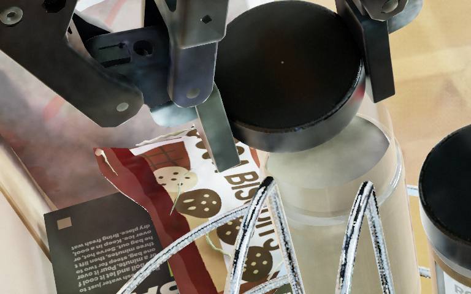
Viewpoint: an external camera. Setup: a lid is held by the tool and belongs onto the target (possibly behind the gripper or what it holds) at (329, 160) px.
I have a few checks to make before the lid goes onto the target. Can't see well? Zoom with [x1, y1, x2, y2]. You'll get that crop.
[160, 0, 440, 280]
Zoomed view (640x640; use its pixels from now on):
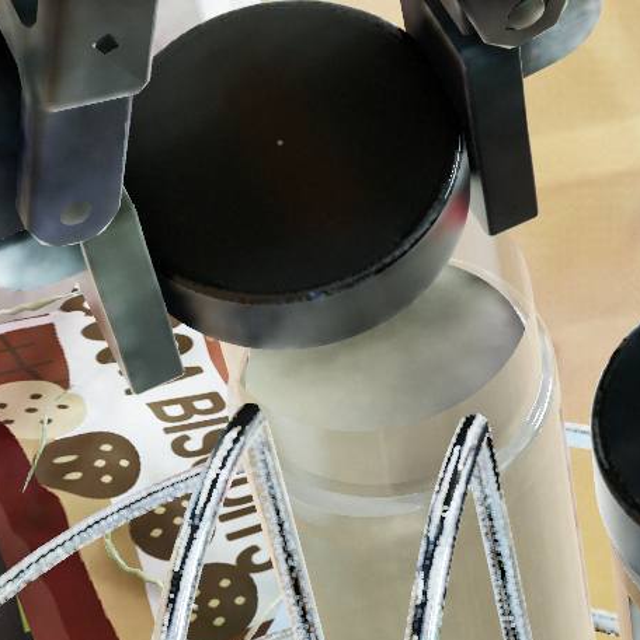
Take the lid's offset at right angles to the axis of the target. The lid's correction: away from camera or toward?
Toward the camera.
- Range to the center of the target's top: 35.2 cm
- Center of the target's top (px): (386, 367)
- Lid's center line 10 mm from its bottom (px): (282, 154)
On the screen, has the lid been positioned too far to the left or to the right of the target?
It has been positioned too far to the left.
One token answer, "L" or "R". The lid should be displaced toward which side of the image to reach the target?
R
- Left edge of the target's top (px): (245, 398)
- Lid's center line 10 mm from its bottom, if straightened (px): (280, 143)
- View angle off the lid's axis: 33 degrees
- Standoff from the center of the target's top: 22 mm
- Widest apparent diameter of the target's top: 288 px
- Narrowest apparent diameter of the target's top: 222 px
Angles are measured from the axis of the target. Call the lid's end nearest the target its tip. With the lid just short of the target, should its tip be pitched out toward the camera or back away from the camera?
Out toward the camera
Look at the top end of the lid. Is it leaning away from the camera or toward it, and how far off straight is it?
Toward the camera, 10 degrees
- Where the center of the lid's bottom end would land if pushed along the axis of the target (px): (319, 308)
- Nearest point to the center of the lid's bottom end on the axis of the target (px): (362, 255)
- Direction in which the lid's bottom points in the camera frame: [0.17, 0.49, 0.86]
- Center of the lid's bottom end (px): (293, 196)
